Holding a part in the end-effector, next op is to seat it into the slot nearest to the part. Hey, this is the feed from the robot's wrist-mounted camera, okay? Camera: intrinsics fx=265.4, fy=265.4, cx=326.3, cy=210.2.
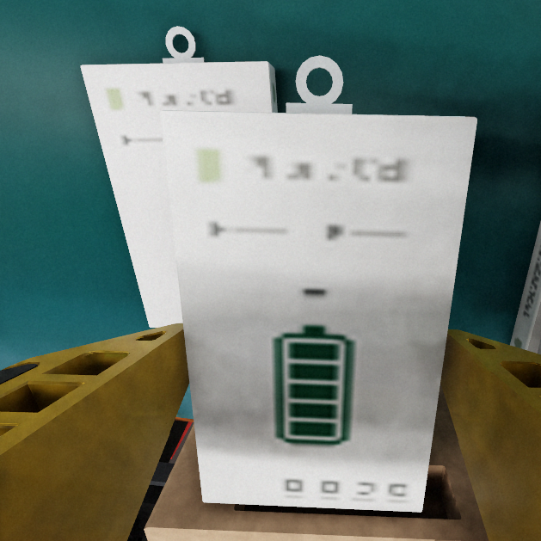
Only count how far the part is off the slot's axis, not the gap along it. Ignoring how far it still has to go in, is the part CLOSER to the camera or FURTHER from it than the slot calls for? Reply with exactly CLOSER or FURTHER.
CLOSER

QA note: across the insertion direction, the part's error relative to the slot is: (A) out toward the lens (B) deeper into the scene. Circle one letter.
A

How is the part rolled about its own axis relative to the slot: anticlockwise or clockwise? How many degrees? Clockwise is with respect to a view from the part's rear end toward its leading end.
0 degrees

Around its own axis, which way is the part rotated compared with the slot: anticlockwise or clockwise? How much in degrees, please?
0 degrees

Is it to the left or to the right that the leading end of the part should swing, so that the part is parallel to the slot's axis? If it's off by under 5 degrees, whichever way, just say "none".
none

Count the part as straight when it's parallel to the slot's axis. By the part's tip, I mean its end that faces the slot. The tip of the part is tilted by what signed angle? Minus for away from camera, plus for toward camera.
+5°

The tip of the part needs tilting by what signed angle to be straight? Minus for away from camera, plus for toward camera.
-5°
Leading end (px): (312, 485)
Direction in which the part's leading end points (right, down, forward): [-0.02, 0.97, 0.22]
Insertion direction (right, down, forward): [0.00, 0.95, 0.30]
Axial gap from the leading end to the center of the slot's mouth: 2 mm
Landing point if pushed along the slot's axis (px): (313, 488)
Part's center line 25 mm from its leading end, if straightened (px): (311, 440)
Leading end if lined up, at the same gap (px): (345, 484)
